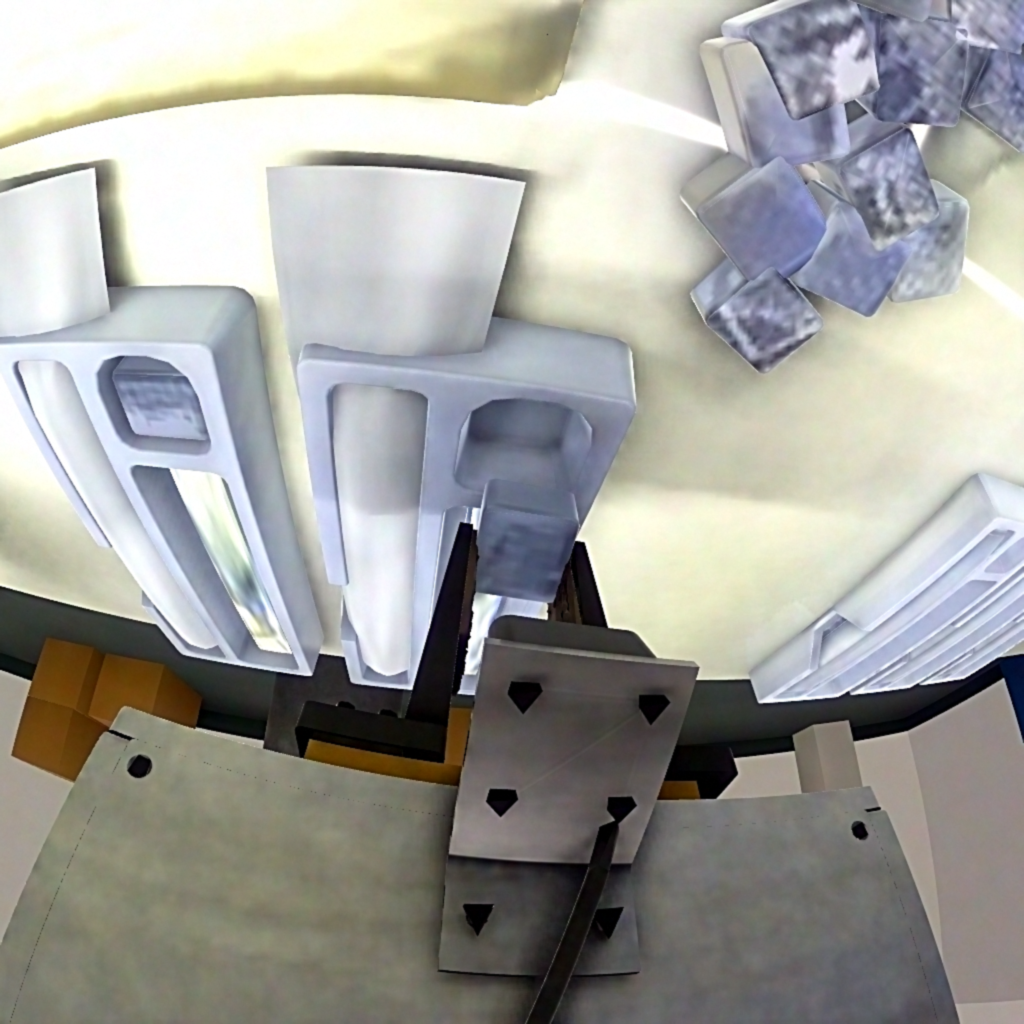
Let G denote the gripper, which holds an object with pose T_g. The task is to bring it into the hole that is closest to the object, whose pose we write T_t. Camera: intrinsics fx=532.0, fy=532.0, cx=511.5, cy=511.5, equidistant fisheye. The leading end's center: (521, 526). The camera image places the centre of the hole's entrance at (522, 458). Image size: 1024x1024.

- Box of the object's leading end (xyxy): [471, 474, 576, 571]

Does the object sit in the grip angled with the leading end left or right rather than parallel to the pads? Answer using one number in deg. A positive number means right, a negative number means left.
0
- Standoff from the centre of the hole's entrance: 7.6 mm

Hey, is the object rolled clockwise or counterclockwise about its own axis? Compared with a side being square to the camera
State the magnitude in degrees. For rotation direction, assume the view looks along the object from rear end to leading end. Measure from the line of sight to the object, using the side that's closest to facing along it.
Clockwise, 12°

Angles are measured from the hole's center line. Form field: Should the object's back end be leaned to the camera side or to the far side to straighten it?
The back end should be leaned 20° to the far side.

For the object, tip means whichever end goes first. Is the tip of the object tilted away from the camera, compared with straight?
Yes
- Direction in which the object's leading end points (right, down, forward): [0.01, -0.53, 0.85]

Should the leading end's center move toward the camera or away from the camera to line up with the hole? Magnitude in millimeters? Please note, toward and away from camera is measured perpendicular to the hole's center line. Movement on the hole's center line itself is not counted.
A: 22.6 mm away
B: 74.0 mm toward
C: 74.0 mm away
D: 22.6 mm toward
D
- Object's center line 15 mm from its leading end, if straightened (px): (522, 566)
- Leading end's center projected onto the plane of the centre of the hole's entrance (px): (521, 507)
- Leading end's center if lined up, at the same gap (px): (522, 477)
